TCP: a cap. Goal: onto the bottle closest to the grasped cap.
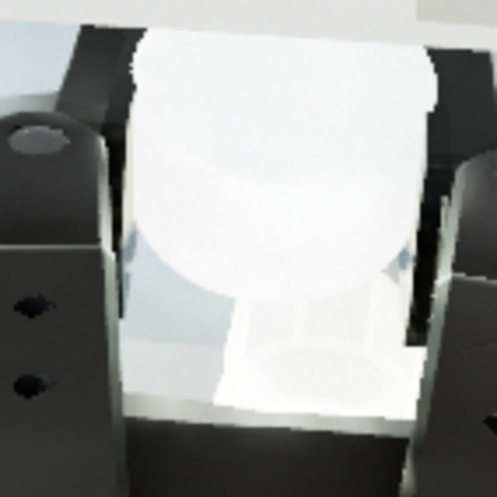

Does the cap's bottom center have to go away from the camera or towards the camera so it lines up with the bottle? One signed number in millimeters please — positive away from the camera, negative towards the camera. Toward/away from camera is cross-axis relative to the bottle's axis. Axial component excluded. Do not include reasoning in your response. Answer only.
+3

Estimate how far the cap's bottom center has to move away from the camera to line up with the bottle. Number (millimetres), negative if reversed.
+3

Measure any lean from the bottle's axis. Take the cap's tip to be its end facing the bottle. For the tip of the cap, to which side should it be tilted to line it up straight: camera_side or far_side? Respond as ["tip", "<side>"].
["tip", "camera_side"]

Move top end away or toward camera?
away

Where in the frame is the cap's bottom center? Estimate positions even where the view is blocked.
[273, 189]

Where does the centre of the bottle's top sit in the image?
[332, 335]

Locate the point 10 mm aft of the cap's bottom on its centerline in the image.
[280, 122]

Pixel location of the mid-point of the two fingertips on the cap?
[282, 69]

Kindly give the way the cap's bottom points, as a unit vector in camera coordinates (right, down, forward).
[-0.05, 0.65, 0.76]

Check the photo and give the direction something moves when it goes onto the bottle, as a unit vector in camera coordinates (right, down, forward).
[-0.06, 0.74, 0.67]

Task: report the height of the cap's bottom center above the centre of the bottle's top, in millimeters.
24

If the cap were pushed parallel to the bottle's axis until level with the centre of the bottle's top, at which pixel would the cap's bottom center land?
[256, 345]

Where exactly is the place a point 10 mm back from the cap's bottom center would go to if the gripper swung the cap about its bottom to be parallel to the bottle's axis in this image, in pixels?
[280, 114]
